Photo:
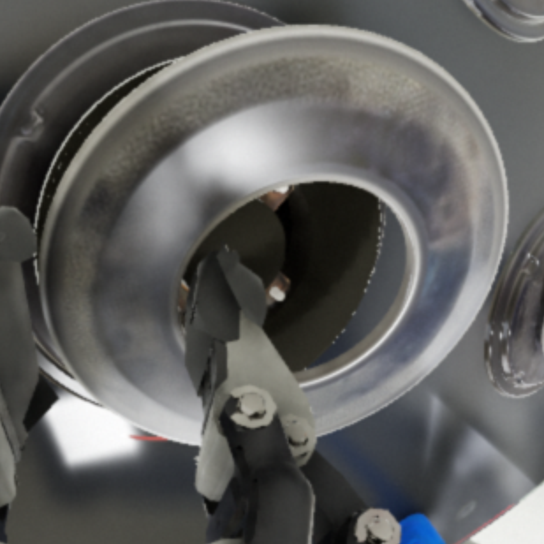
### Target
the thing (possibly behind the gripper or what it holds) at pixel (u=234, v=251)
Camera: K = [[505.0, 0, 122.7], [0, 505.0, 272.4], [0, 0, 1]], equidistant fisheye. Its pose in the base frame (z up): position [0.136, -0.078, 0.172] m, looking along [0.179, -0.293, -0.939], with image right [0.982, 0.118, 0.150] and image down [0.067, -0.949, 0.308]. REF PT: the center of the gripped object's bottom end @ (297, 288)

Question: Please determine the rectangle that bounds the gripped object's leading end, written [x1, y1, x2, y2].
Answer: [39, 24, 503, 443]
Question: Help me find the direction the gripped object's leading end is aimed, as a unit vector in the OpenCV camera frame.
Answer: [-0.02, -0.56, 0.83]
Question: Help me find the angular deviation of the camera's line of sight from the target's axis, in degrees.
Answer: 26°
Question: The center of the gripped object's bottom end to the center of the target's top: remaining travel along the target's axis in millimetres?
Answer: 42.9 mm
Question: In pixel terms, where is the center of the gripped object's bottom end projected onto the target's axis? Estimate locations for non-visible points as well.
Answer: (289, 295)
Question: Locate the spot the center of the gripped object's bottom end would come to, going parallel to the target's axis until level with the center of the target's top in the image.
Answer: (240, 246)
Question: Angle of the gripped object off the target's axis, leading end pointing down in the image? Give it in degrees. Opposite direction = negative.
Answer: -16
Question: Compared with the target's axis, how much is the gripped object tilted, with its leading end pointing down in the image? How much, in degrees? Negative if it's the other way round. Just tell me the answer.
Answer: -16
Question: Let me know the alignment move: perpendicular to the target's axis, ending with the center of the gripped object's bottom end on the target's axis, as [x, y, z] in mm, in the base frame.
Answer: [-2.2, -2.2, 0.0]
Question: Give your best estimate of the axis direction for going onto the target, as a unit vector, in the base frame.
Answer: [0.00, 0.00, -1.00]
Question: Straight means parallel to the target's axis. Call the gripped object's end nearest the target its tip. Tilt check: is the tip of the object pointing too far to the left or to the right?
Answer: right
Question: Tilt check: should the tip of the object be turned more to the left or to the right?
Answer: left
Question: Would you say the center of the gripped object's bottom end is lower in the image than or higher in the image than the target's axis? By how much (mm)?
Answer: higher, 1.9 mm
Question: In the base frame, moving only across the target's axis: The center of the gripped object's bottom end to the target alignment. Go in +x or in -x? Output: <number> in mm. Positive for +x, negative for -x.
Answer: -2.2
